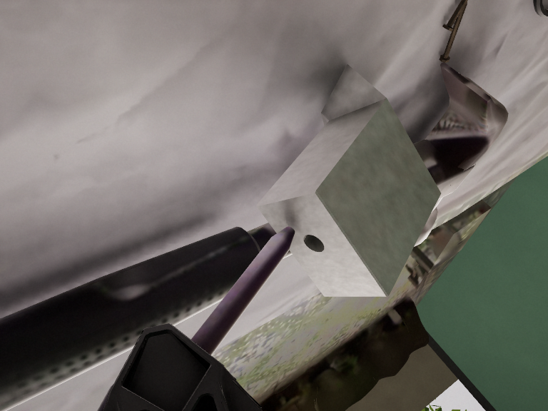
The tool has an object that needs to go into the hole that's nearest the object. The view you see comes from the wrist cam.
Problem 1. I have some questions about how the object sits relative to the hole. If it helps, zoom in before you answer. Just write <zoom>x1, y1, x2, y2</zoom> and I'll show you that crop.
<zoom>210, 180, 350, 320</zoom>
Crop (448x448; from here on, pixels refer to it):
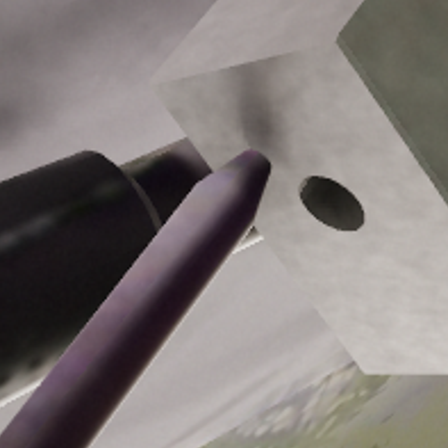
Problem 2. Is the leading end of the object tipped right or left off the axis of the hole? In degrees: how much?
0°
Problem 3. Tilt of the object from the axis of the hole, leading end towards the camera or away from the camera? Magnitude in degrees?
0°
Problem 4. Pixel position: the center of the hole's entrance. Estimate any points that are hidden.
(331, 204)
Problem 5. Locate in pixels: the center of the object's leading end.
(257, 162)
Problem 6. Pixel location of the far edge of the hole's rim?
(318, 220)
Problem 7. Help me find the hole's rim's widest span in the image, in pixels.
75 px
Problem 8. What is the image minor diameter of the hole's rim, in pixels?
42 px
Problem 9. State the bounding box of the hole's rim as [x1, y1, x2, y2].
[298, 175, 364, 231]
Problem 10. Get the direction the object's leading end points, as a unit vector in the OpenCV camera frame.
[0.52, -0.63, 0.58]
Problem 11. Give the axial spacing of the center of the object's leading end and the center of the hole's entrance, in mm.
1.3 mm
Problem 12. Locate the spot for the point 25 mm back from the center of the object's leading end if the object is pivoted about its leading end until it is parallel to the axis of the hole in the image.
(96, 375)
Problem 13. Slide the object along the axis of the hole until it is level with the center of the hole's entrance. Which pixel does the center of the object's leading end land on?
(264, 152)
